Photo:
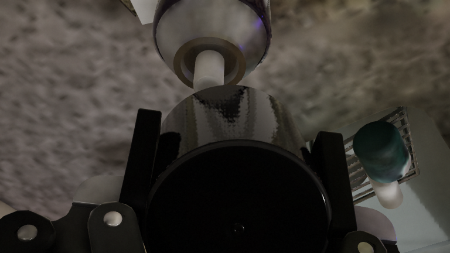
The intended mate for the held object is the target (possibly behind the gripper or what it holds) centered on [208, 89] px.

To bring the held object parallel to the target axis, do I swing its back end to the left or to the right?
left
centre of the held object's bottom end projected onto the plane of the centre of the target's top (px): (231, 88)
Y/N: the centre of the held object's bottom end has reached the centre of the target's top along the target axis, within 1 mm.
no
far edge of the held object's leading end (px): (227, 221)
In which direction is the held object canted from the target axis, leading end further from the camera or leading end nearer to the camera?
further
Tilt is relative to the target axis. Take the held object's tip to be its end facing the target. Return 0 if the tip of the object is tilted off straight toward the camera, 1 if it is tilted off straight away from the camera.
1
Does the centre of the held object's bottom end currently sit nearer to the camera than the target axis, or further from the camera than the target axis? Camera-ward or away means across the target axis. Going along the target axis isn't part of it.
nearer
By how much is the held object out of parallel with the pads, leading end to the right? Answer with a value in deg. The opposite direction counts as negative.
-0.5
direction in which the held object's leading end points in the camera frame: [-0.04, -0.36, 0.93]
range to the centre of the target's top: 21.2 cm
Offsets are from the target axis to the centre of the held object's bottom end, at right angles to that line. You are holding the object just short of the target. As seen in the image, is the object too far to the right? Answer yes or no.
Yes
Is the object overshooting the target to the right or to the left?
right
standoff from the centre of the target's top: 34.6 mm
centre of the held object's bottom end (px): (229, 156)
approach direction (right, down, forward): [0.03, -0.73, 0.68]
